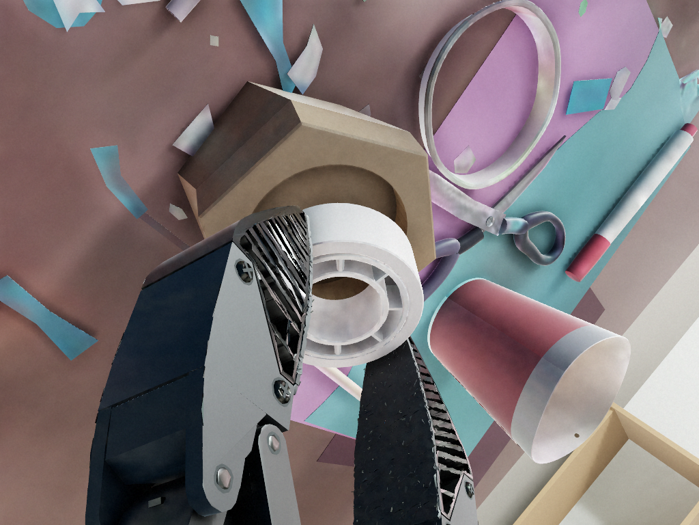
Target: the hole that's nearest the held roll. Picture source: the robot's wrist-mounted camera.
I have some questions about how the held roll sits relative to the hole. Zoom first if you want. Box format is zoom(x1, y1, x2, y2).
zoom(170, 90, 470, 390)
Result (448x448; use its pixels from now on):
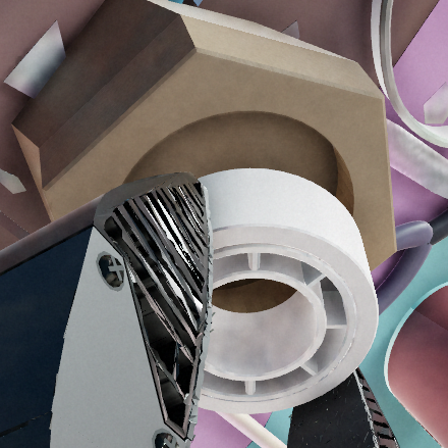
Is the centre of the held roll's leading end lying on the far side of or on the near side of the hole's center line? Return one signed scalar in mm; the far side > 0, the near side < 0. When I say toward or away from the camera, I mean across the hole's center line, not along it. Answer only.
3.3
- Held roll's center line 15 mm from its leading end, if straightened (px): (264, 309)
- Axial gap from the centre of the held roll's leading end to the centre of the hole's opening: 12.3 mm
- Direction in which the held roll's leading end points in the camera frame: [-0.07, -0.61, 0.79]
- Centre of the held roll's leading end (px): (247, 267)
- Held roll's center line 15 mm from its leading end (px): (251, 311)
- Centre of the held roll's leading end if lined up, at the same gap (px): (248, 254)
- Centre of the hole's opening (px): (235, 224)
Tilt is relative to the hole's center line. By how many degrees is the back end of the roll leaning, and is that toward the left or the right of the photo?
10°, toward the left.
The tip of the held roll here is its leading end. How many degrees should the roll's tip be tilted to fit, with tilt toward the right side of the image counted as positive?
-10°
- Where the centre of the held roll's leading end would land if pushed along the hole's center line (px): (235, 236)
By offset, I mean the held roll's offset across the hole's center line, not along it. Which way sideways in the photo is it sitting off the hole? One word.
left
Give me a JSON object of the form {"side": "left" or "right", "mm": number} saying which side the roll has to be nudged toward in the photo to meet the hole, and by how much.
{"side": "right", "mm": 1.1}
